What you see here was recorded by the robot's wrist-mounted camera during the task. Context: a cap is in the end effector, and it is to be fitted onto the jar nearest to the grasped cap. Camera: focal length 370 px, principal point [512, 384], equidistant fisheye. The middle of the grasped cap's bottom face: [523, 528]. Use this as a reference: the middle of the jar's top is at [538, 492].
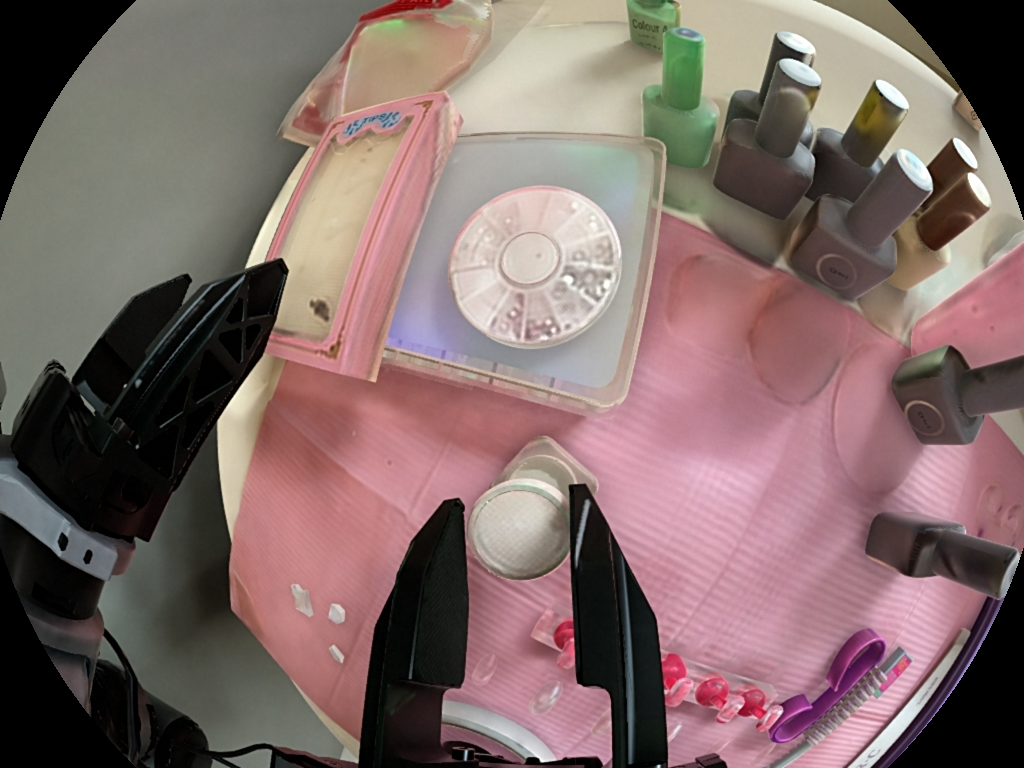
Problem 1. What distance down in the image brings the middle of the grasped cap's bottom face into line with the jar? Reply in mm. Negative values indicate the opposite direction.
-8.0
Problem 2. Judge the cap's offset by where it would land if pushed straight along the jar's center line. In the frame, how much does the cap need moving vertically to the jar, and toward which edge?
8.0 mm, toward the top edge
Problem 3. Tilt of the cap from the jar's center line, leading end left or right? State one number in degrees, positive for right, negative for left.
-5
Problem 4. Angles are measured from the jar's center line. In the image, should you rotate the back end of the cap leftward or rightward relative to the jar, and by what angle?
Leftward, 5°
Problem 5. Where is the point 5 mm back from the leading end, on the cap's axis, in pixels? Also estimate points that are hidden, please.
[520, 532]
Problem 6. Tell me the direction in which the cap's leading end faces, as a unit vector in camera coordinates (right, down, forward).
[0.19, 0.09, 0.98]
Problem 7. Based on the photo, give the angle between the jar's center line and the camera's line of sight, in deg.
15°
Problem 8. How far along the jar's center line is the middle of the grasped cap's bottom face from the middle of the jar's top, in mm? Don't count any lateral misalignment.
Unclear from nearly end-on: probably 17 to 30 mm. A side view would settle it.
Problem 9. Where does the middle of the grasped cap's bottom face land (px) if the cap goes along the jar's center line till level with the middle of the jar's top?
[537, 514]
